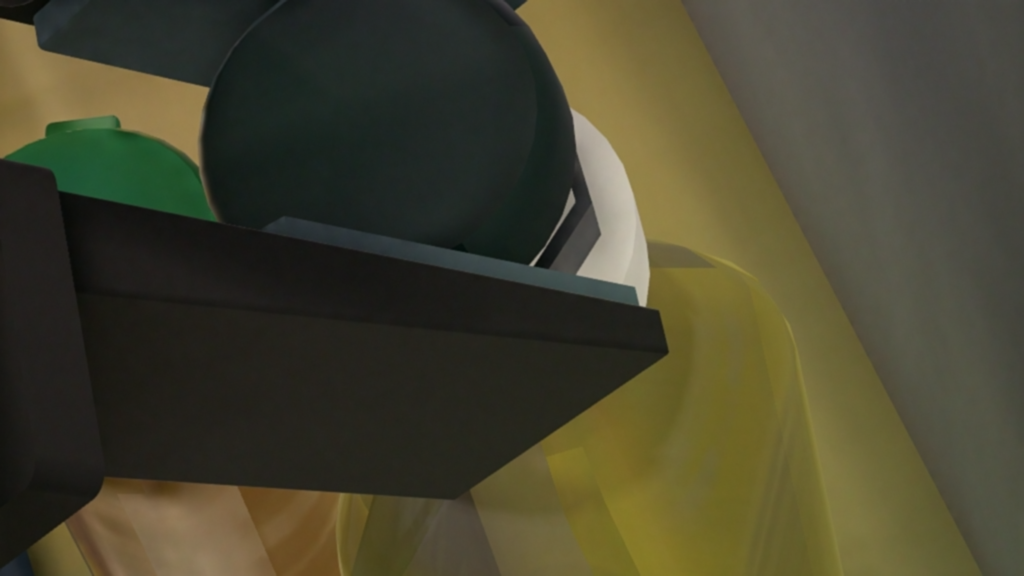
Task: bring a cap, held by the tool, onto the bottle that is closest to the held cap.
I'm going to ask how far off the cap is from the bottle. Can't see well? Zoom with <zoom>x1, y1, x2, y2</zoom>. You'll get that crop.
<zoom>130, 0, 700, 570</zoom>
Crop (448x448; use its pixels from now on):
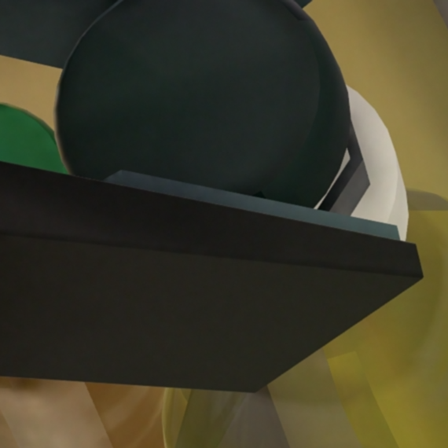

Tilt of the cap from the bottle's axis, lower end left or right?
right

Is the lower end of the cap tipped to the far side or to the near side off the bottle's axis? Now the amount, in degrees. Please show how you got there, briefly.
If it were straight, the cap would be seen about 34° from end-on
It's seen about 29° from end-on
Its top leans 34 - 29 = 5° to the near side, so its lower end points to the far side
Answer: far side, 5 deg

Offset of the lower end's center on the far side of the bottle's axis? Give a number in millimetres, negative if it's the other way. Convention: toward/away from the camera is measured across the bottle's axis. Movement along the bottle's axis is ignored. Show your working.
Lower end at (209, 129), bottle at (247, 154)
Gap along the axis ≈ 11.6 mm
Pushed straight on, it lands at (228, 182)
Its miss has a component of 20.7 px to the near side
Scale that way ≈ 7.36 px/mm
Offset = 20.7 / 7.36 = 2.8 mm
Answer: -2.8
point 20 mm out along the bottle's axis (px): (215, 59)
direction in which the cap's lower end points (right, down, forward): [0.21, 0.40, 0.89]
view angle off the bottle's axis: 33 deg
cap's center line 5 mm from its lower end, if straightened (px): (200, 105)
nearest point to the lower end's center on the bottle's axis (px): (228, 100)
